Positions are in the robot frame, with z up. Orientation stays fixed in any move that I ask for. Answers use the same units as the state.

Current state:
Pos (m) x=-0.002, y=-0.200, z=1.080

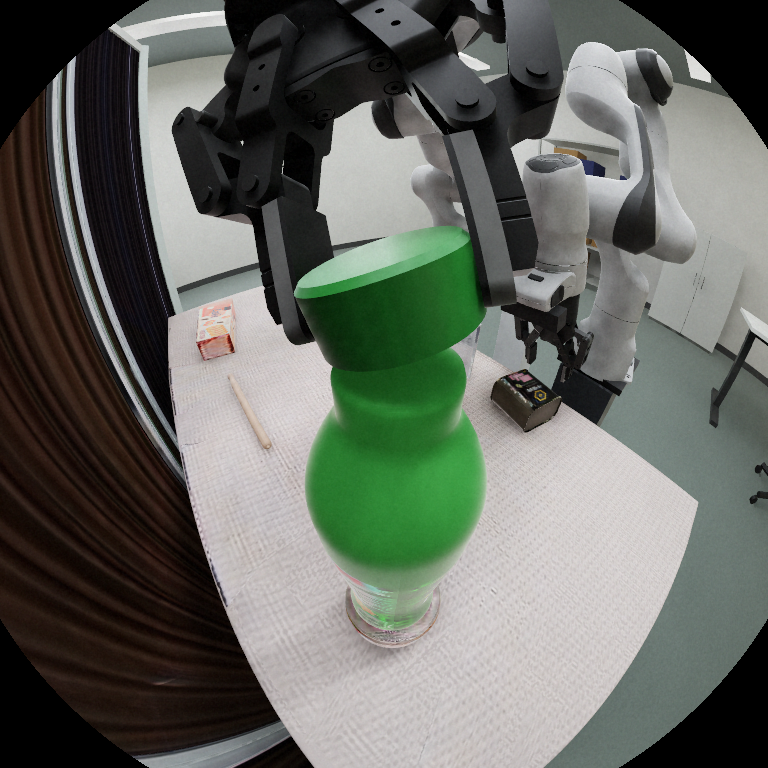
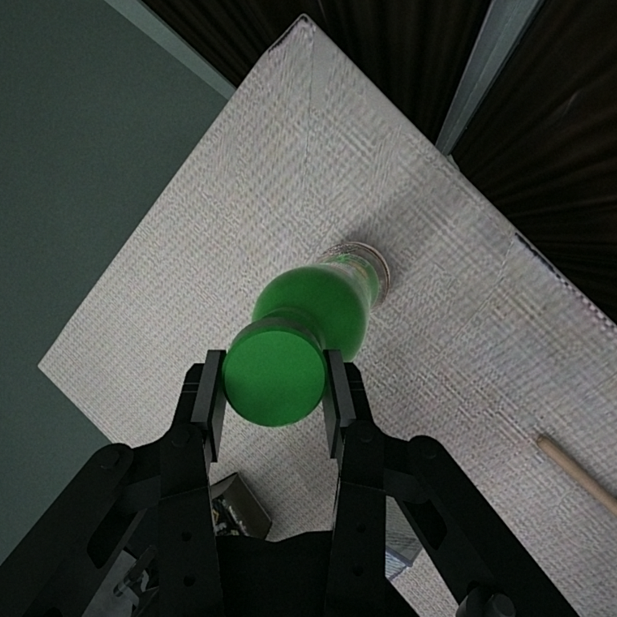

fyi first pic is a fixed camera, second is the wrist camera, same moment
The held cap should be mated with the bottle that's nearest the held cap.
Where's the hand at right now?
x=-0.002, y=-0.200, z=1.080
